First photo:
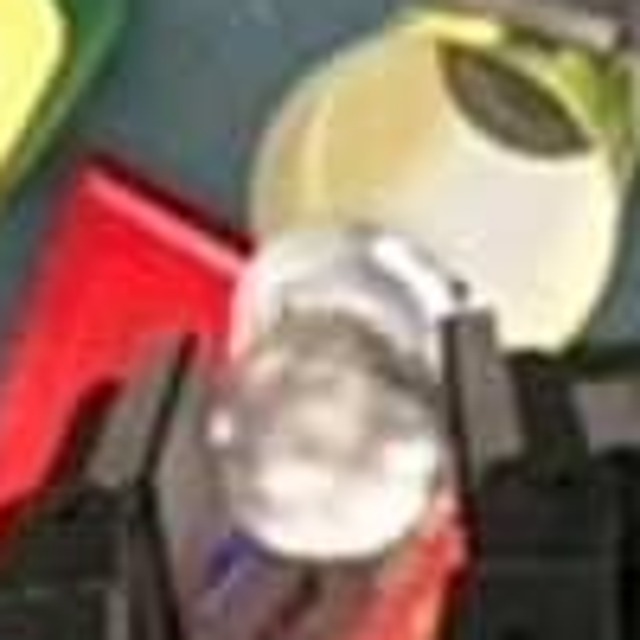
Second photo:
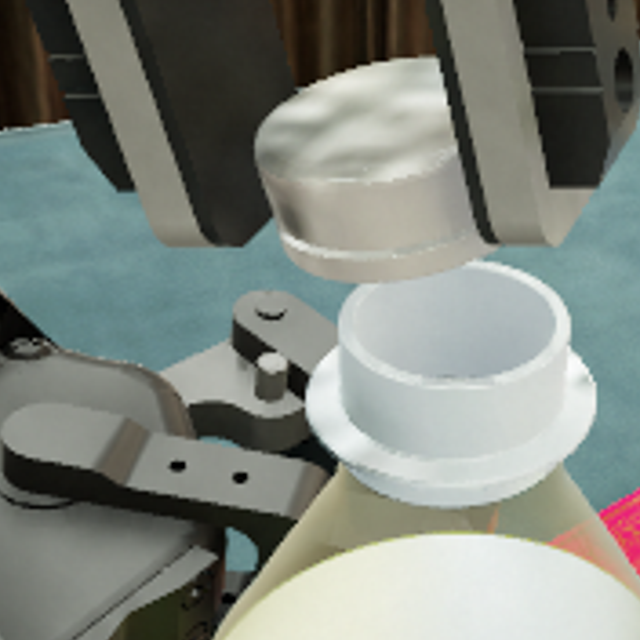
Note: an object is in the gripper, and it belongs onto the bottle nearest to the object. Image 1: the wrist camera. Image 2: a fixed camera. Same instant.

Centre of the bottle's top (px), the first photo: [322, 367]
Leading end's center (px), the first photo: [331, 417]
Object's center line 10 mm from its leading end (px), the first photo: [328, 451]
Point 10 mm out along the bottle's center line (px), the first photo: [298, 400]
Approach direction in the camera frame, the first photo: [0.26, -0.25, 0.93]
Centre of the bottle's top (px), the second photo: [456, 318]
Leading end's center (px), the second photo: [418, 211]
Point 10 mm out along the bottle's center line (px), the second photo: [459, 245]
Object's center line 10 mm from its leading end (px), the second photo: [392, 131]
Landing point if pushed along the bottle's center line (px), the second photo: [416, 304]
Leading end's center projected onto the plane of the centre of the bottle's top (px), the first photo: [359, 375]

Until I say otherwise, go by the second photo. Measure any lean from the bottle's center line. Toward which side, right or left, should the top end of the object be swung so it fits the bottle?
right

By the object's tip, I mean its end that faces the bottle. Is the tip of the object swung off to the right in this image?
Yes.

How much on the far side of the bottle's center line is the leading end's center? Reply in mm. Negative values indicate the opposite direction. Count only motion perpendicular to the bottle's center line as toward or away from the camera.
2.5
